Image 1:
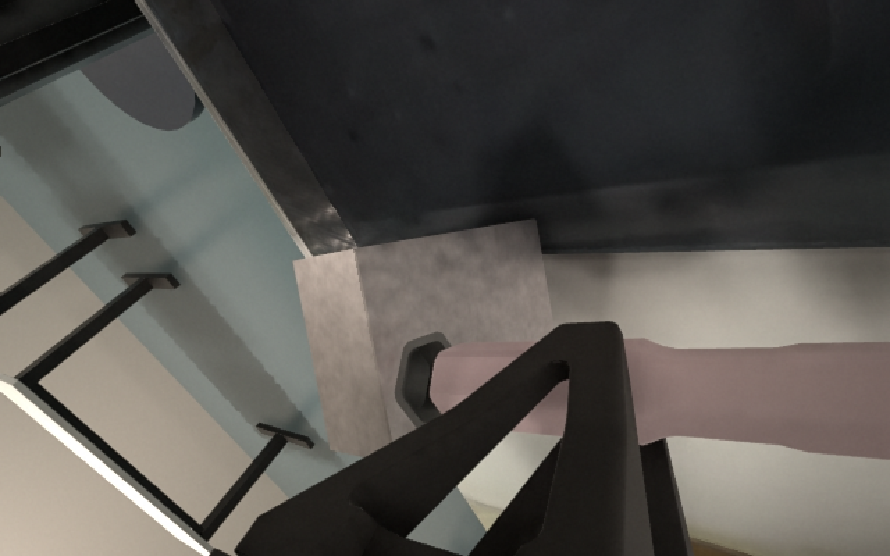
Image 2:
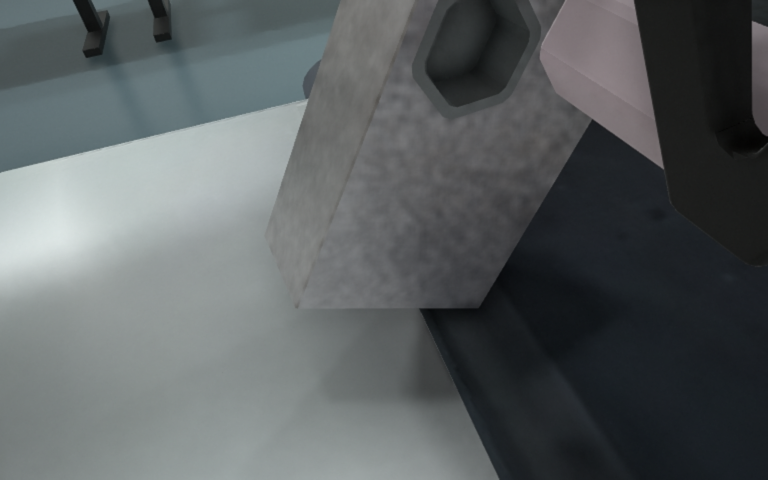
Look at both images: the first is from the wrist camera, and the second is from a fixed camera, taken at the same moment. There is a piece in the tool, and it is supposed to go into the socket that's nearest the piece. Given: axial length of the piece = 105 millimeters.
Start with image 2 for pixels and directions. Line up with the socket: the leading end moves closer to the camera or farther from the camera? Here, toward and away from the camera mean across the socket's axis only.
closer
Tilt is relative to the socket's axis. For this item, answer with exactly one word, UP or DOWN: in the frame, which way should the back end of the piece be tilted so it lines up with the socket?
UP
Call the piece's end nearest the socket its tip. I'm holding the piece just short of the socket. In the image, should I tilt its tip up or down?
Down
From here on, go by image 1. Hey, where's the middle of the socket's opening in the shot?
(431, 380)
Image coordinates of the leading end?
(453, 383)
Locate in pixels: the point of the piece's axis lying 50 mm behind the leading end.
(628, 389)
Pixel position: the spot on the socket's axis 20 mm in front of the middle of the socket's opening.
(479, 383)
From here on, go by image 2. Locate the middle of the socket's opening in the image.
(478, 51)
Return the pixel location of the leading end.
(587, 33)
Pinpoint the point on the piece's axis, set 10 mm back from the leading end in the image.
(626, 55)
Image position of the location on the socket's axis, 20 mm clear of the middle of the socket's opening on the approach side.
(534, 88)
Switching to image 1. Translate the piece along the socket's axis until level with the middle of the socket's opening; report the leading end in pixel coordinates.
(401, 379)
